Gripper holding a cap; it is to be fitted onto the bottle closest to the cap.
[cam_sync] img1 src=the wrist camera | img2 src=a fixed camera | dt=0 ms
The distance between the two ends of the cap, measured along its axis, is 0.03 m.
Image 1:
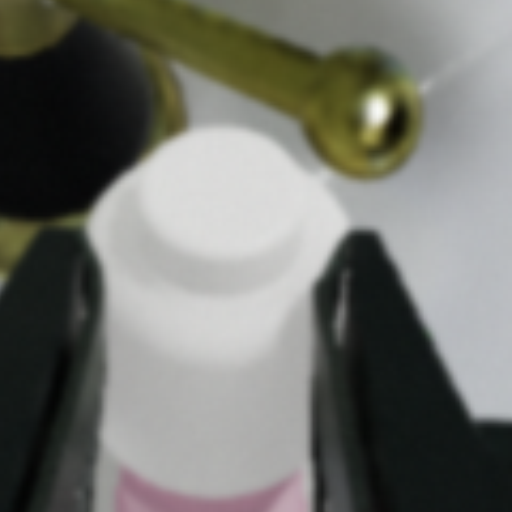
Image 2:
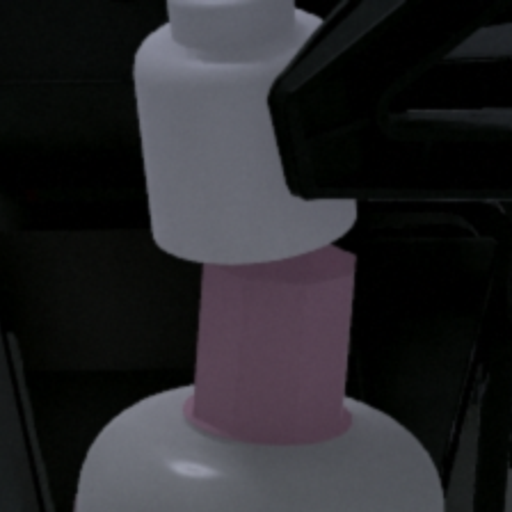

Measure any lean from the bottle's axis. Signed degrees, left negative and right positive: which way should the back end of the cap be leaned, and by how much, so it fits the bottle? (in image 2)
+10°
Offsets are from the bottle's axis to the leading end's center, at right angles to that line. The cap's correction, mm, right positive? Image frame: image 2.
3.4 mm
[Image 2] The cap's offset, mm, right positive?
-3.4 mm
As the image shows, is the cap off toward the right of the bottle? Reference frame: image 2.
No
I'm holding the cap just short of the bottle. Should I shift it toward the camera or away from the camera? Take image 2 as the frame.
I should shift it away from the camera.
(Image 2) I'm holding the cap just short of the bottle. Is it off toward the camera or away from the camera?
It's off toward the camera.
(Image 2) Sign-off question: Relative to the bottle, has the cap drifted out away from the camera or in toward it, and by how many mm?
In toward the camera, 1.6 mm
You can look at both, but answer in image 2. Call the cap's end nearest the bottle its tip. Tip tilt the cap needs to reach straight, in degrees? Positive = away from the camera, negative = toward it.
-5°
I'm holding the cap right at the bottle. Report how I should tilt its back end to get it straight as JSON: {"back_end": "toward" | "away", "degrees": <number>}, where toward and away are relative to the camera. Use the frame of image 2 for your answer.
{"back_end": "away", "degrees": 5}
